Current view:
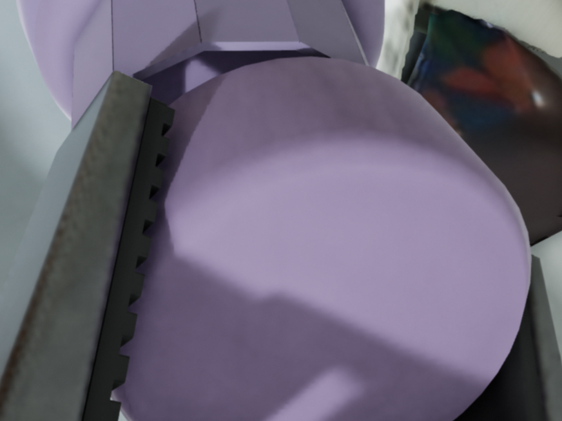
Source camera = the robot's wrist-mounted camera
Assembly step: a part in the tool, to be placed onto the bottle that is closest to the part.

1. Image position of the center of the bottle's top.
(239, 169)
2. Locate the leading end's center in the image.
(290, 225)
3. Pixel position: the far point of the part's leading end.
(317, 352)
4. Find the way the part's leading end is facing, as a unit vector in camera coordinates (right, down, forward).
[-0.24, -0.50, 0.83]
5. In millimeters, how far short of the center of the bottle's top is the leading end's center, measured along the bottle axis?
9 mm
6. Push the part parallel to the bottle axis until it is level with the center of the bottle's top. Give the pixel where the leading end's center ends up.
(280, 184)
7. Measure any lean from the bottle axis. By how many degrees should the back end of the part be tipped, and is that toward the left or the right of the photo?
4.2°, toward the left.
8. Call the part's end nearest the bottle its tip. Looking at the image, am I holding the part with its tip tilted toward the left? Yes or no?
Yes
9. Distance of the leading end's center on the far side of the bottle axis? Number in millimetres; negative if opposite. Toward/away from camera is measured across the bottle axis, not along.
5
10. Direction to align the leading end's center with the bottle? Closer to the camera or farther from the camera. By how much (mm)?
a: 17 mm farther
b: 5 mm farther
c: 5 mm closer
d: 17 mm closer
c
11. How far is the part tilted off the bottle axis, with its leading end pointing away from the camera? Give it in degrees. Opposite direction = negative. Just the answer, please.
16.5
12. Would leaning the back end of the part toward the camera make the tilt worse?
Yes
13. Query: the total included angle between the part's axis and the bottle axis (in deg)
17.0
